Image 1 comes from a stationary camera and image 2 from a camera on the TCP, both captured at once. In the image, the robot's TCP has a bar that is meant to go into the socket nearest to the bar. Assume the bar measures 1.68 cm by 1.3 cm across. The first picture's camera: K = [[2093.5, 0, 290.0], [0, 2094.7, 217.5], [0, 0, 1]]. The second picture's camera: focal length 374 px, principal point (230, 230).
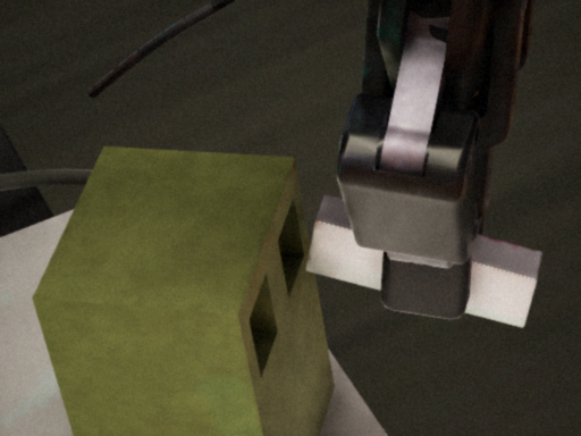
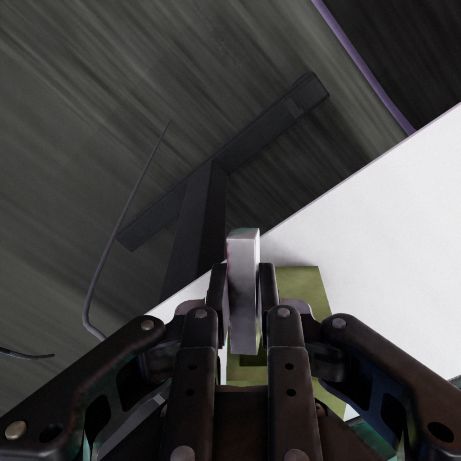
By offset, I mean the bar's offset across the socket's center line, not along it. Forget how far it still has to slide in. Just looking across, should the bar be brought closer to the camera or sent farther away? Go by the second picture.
farther away

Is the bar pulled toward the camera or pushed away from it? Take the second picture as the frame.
pulled

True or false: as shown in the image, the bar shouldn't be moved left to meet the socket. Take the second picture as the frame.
True

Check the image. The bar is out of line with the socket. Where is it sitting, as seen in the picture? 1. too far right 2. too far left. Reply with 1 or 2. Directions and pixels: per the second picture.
2

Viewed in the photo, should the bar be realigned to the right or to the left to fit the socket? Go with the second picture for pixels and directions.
Right

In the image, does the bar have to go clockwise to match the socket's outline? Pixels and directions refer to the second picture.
No.

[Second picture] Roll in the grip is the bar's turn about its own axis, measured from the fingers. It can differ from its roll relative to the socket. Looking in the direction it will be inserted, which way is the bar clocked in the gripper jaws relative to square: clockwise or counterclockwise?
Clockwise

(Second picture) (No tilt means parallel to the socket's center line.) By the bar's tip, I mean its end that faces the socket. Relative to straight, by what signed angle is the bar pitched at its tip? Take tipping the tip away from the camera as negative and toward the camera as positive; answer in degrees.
+15°
